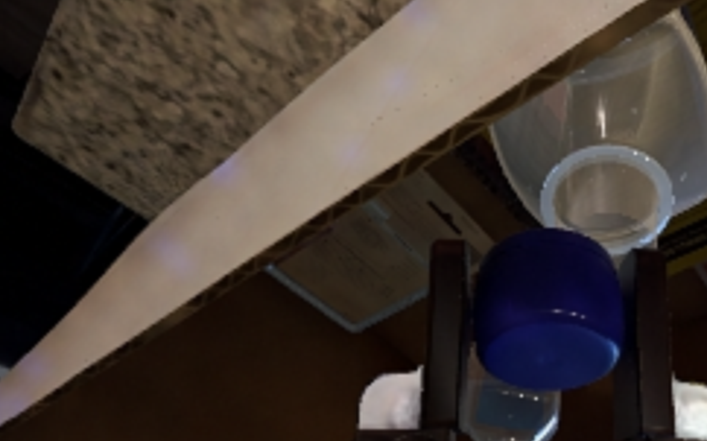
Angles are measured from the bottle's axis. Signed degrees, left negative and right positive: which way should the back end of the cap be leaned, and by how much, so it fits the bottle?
-6°
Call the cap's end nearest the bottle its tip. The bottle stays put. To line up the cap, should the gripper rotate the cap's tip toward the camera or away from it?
Rotate the tip 6° away from the camera.
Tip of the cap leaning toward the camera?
Yes
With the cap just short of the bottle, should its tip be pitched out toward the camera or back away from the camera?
Back away from the camera
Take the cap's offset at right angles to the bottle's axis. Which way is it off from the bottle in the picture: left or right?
Left
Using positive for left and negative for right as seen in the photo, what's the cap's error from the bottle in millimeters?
+13.0 mm
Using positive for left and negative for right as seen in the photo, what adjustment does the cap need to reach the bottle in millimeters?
-13.0 mm
